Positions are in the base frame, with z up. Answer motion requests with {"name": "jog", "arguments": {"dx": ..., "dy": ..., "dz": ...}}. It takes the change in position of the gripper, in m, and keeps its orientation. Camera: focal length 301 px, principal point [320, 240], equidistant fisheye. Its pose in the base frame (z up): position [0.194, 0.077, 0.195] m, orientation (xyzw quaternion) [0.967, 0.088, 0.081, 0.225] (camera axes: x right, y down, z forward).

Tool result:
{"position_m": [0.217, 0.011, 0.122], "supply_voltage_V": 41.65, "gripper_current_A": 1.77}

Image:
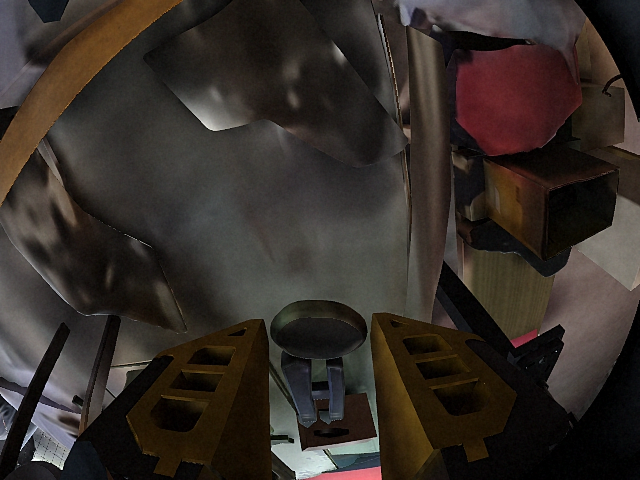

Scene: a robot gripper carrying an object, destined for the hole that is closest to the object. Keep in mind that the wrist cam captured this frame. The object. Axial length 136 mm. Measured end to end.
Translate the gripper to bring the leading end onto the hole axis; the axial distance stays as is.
{"name": "jog", "arguments": {"dx": 0.016, "dy": 0.000, "dz": 0.001}}
